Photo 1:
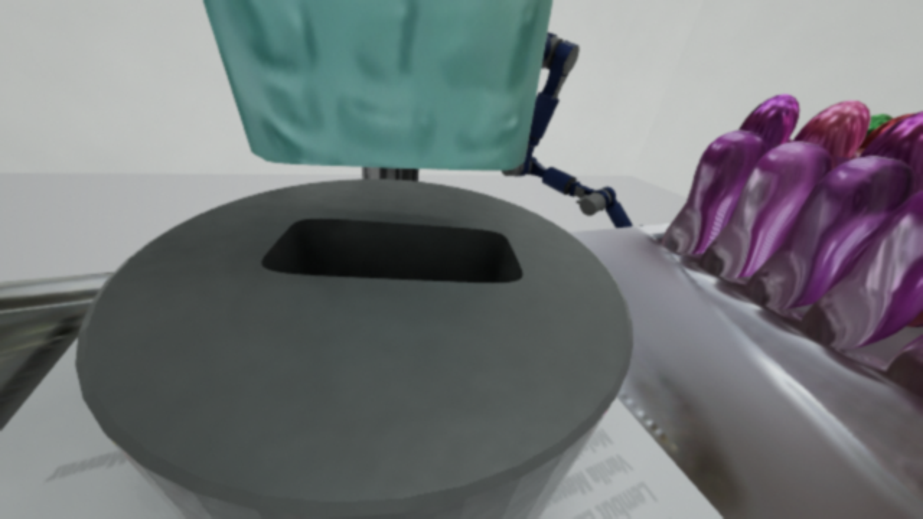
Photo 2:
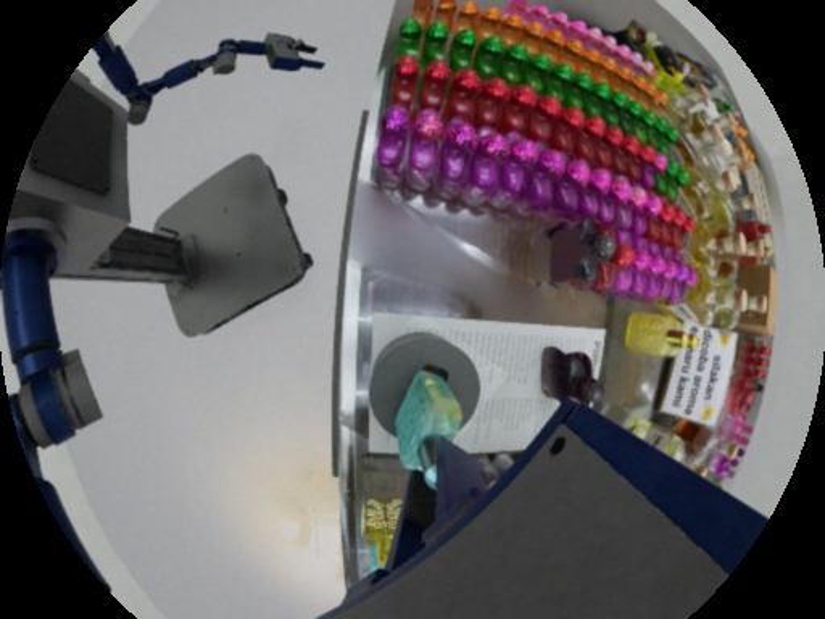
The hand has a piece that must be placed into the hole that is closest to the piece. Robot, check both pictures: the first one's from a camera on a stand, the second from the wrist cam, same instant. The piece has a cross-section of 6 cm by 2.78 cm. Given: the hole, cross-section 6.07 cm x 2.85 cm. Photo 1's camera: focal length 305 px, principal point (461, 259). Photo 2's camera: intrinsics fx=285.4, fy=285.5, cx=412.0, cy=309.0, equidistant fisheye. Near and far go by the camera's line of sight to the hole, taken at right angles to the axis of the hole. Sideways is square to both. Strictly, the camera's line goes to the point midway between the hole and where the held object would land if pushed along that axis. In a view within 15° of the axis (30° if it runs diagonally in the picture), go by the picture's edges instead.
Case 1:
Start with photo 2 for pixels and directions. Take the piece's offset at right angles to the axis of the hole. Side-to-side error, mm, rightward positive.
-8.7 mm
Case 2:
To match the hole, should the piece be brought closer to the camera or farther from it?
Farther
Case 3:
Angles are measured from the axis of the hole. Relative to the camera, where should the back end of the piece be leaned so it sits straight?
Toward the camera
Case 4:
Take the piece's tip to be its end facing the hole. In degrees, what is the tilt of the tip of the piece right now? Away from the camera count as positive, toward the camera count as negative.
-4°
